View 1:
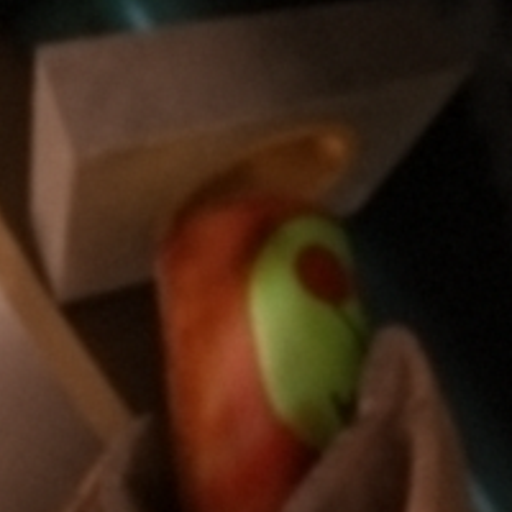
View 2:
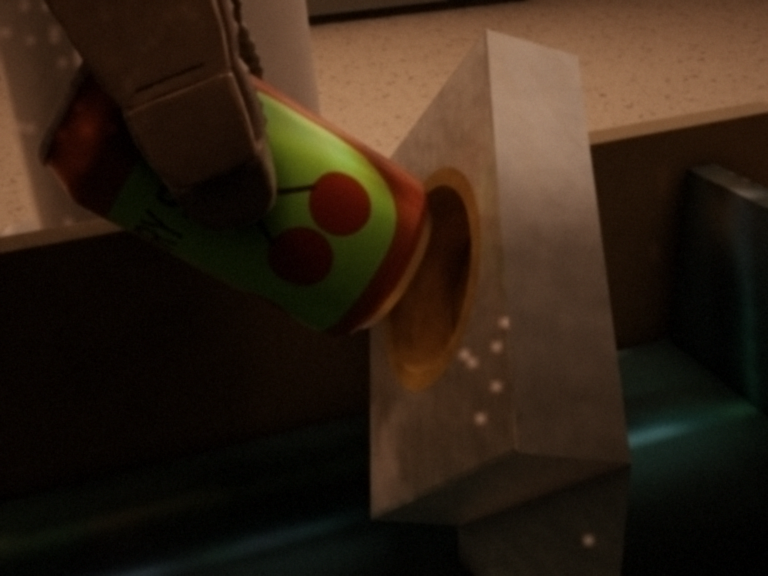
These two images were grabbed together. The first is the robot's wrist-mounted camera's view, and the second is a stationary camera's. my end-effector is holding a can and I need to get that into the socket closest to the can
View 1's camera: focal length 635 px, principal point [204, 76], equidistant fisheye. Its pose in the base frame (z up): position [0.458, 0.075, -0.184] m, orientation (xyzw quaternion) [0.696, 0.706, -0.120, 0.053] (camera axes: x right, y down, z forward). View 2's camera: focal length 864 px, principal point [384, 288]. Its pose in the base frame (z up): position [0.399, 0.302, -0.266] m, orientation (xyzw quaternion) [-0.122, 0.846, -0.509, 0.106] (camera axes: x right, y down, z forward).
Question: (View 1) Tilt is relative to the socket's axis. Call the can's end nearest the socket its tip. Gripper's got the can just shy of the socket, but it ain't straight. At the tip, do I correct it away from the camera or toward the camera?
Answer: Toward
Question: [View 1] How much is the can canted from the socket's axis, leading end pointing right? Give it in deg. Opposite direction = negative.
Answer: 13
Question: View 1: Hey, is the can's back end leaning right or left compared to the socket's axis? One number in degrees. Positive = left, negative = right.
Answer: 13
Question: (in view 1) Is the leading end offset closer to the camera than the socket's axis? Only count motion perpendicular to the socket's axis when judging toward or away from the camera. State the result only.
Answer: No
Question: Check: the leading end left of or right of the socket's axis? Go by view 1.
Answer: Left
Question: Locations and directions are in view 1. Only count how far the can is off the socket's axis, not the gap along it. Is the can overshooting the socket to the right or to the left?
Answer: left
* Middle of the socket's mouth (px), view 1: [259, 193]
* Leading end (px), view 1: [246, 230]
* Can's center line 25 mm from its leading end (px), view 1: [258, 293]
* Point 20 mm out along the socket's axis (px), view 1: [285, 242]
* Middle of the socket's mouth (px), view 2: [426, 278]
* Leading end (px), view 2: [393, 269]
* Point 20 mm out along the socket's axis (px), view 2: [374, 269]
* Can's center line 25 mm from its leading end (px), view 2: [335, 235]
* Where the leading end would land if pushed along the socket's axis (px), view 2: [415, 273]
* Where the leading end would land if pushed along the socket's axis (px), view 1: [236, 210]
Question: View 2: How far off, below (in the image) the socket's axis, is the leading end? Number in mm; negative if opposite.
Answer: -1.2
